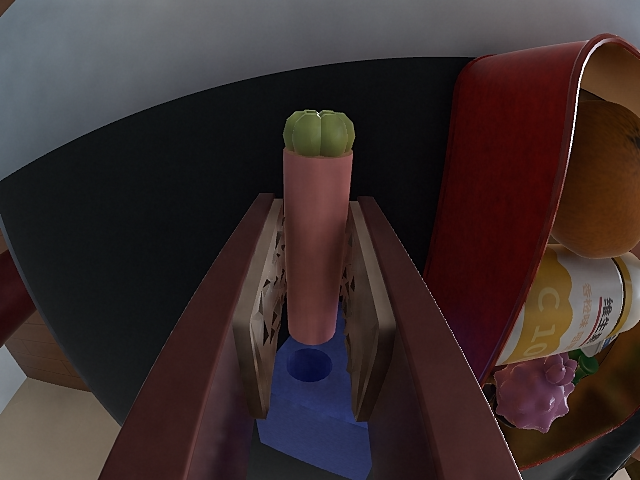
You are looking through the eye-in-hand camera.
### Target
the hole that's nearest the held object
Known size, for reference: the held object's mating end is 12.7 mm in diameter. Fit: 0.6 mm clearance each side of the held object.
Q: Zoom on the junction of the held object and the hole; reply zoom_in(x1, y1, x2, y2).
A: zoom_in(200, 120, 540, 460)
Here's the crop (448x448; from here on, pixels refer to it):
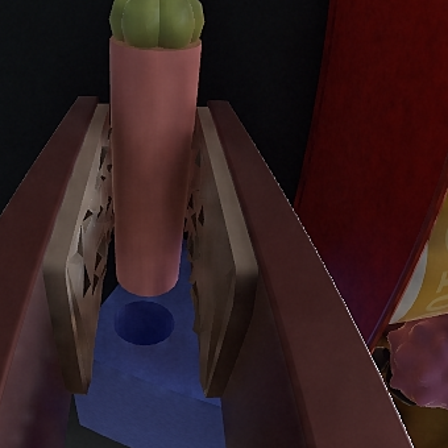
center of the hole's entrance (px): (143, 322)
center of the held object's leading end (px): (147, 278)
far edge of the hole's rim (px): (144, 300)
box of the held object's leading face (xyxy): [116, 257, 177, 301]
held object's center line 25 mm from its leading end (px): (150, 175)
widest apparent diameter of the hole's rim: 62 px
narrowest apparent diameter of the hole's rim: 44 px
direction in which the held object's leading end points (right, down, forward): [-0.04, 0.86, 0.50]
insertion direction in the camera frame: [-0.05, 0.91, 0.41]
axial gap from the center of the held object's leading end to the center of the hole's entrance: 14.0 mm
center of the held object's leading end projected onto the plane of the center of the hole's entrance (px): (145, 323)
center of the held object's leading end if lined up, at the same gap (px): (145, 276)
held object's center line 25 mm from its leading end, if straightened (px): (152, 168)
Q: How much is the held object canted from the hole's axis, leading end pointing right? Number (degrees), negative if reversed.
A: 0
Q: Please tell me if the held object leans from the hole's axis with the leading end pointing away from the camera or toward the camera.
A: away
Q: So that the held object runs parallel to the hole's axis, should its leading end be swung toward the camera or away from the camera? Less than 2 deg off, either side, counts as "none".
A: toward
